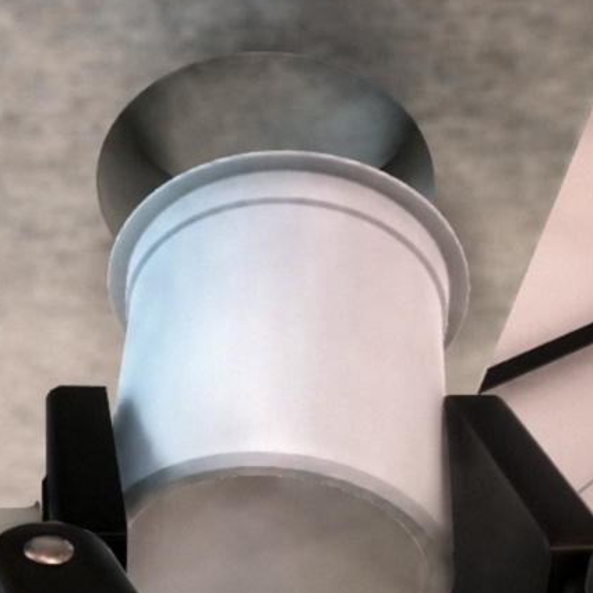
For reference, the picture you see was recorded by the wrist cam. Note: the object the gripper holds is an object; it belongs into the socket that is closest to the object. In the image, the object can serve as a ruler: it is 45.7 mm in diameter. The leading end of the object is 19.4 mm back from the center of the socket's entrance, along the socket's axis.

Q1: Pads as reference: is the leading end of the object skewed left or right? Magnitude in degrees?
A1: right, 9 degrees
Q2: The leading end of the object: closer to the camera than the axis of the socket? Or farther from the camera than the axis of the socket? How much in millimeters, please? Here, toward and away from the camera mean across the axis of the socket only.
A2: 0 mm
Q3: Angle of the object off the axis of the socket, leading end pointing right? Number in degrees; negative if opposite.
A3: 0
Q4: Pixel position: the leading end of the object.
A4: (284, 285)
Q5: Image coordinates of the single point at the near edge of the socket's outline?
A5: (268, 51)
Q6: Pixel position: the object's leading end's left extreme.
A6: (109, 276)
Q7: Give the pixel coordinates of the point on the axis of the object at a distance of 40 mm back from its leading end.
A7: (272, 532)
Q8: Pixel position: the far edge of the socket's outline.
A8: (256, 313)
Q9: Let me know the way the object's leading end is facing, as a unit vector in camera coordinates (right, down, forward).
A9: [0.15, -0.68, 0.71]
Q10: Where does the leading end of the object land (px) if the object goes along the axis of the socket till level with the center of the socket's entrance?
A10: (288, 191)
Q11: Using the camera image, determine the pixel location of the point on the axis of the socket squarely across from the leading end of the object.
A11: (256, 286)
